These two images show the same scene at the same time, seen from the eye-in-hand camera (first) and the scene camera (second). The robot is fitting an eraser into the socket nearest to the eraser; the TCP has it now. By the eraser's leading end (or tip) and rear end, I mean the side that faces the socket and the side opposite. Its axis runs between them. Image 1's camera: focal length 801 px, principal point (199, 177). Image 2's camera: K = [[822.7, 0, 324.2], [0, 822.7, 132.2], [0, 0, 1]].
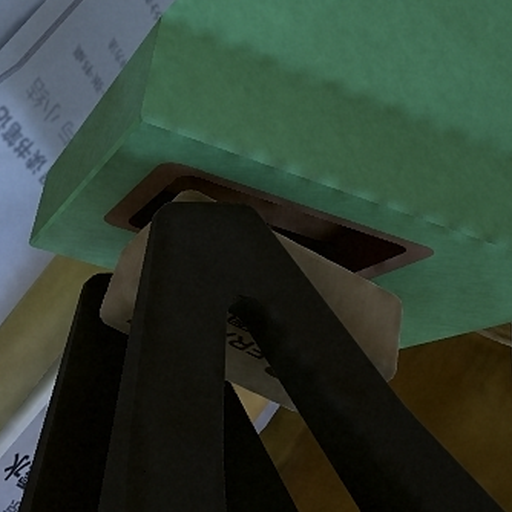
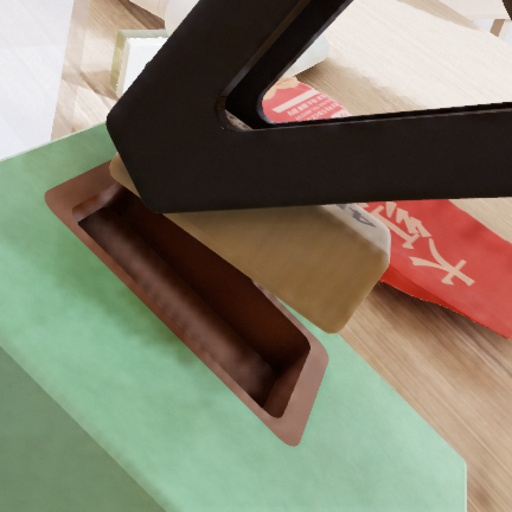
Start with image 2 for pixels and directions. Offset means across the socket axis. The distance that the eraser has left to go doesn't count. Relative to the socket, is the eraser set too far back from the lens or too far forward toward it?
Too far back from the lens, 2.7 mm.
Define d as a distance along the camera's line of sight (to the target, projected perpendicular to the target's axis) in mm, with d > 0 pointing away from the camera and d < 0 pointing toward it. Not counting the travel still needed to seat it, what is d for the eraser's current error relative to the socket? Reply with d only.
2.7
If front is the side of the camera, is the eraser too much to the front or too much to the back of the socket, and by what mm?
Too much to the back, 2.7 mm.
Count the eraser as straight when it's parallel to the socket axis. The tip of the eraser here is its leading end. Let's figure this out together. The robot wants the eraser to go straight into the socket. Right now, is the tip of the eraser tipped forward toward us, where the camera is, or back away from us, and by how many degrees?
Forward toward us, 8 degrees.
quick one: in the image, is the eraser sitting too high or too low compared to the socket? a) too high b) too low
a
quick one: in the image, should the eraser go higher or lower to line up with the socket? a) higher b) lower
b
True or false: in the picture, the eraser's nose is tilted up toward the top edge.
False
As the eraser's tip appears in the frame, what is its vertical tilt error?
Tip tilted down
